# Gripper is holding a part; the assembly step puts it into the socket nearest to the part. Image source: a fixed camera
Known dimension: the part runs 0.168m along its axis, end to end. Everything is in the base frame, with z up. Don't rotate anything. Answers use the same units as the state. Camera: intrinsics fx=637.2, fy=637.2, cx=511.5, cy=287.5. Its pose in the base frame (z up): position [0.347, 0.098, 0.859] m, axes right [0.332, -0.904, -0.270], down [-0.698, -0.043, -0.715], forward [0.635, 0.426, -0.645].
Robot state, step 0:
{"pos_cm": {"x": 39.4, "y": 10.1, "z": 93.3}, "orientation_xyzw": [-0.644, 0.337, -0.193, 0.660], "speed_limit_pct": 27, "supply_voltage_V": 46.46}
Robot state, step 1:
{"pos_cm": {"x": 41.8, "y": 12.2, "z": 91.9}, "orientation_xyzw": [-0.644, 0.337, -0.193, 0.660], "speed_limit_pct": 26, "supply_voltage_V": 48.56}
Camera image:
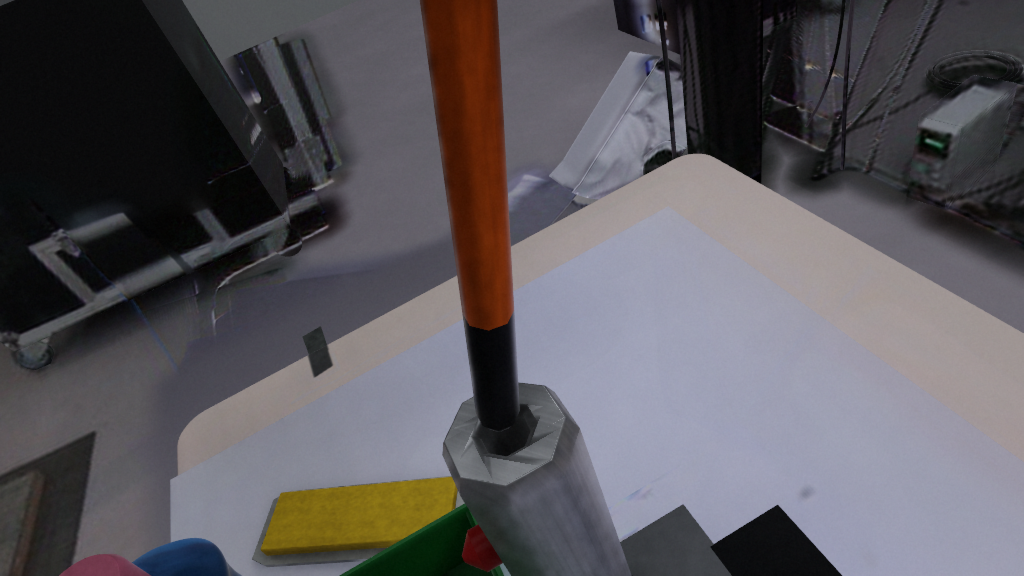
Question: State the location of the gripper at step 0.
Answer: {"x": 39.4, "y": 10.1, "z": 93.3}

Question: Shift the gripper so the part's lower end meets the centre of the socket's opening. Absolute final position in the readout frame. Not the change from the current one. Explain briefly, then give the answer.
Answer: Now at {"x": 41.8, "y": 12.2, "z": 91.9}
Move by {"x": 0.0, "y": 0.0, "z": -0.2}
x: 41.8 + 0.0 = 41.8
y: 12.2 + 0.0 = 12.2
z: 91.9 - 0.2 = 91.7
Final answer: {"x": 41.8, "y": 12.2, "z": 91.7}
